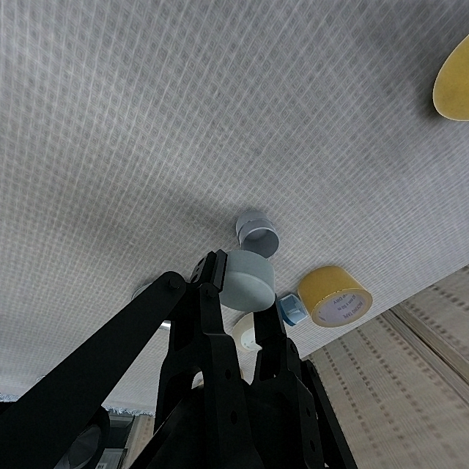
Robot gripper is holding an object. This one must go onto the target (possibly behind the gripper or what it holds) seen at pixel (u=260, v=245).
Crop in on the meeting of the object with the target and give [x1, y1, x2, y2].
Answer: [160, 200, 300, 340]
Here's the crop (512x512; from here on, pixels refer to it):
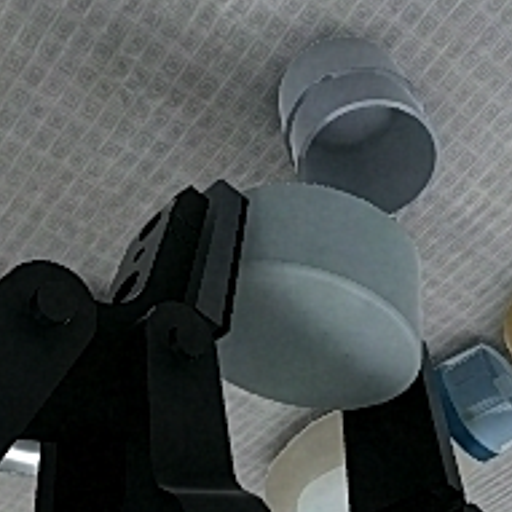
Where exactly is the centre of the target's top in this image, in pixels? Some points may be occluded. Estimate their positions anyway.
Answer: (369, 165)
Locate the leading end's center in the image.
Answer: (308, 262)
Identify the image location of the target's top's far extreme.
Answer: (383, 221)
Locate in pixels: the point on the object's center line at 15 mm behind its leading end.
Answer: (297, 317)
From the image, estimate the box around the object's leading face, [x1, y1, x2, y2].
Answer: [204, 181, 421, 326]
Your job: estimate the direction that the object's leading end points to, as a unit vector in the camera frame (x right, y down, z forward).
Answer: [0.21, -0.60, 0.77]
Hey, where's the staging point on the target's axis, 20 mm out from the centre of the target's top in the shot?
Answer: (385, 204)
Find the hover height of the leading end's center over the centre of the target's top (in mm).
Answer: 41.5 mm
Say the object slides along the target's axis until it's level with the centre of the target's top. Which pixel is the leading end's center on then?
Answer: (292, 168)
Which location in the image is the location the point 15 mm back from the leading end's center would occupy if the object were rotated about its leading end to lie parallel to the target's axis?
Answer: (317, 311)
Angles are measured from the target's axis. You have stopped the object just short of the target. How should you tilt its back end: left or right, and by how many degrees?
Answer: Right, 17.7°
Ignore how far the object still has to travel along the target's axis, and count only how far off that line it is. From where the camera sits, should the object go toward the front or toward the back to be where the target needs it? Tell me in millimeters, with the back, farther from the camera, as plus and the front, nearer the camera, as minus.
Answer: +6.9 mm
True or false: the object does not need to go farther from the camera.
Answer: False
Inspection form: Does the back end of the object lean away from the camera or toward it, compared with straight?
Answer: The back end leans 5.3° away from the camera.
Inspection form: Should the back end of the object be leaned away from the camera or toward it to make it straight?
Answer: The back end should be leaned 5.3° toward the camera.
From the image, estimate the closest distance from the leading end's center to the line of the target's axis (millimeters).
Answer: 23.8 mm
